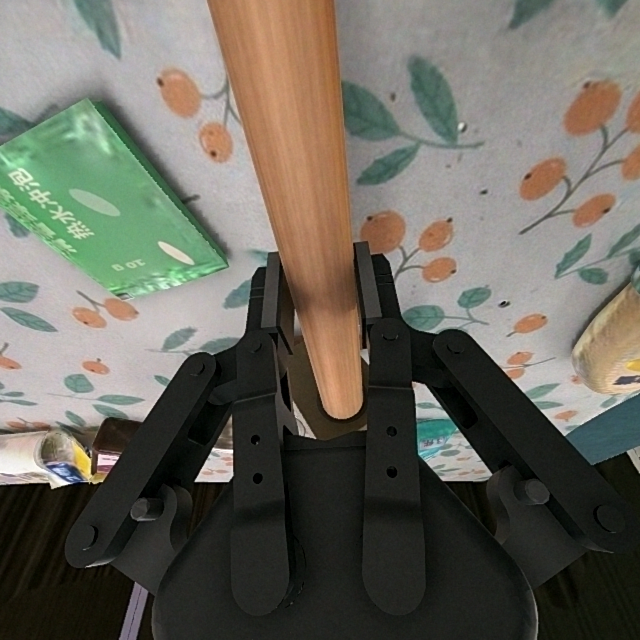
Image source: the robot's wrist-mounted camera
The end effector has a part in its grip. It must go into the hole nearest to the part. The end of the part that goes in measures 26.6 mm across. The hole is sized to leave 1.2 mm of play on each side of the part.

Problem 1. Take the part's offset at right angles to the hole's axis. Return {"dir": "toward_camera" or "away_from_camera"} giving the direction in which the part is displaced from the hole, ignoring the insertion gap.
{"dir": "toward_camera"}

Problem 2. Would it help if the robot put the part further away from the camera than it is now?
Yes

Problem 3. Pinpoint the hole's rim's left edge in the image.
(320,401)

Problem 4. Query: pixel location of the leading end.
(342,399)

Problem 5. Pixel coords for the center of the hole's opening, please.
(342,398)

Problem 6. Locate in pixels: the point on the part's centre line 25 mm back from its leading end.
(338,380)

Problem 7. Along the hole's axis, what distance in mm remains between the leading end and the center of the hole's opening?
2.8 mm

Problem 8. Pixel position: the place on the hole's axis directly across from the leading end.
(342,396)

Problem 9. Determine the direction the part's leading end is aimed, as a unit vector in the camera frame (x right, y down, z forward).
[0.14, 0.66, 0.74]

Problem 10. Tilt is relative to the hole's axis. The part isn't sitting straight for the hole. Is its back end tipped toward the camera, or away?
Away

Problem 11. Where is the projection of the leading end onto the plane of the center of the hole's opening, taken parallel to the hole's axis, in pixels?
(342,401)
